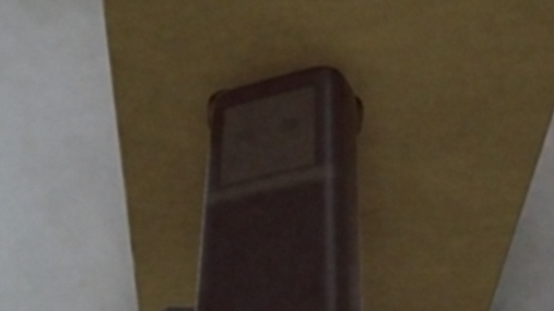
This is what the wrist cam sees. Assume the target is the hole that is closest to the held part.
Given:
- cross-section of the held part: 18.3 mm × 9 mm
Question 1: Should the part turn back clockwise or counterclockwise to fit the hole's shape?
clockwise
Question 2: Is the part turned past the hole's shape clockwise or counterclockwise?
counterclockwise
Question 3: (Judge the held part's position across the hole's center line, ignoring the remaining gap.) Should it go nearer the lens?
No
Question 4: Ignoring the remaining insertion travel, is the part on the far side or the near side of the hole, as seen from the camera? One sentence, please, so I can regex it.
It is on the near side.
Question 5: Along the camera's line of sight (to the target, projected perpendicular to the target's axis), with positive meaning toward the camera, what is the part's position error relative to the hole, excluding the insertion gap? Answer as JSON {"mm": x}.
{"mm": 6.3}
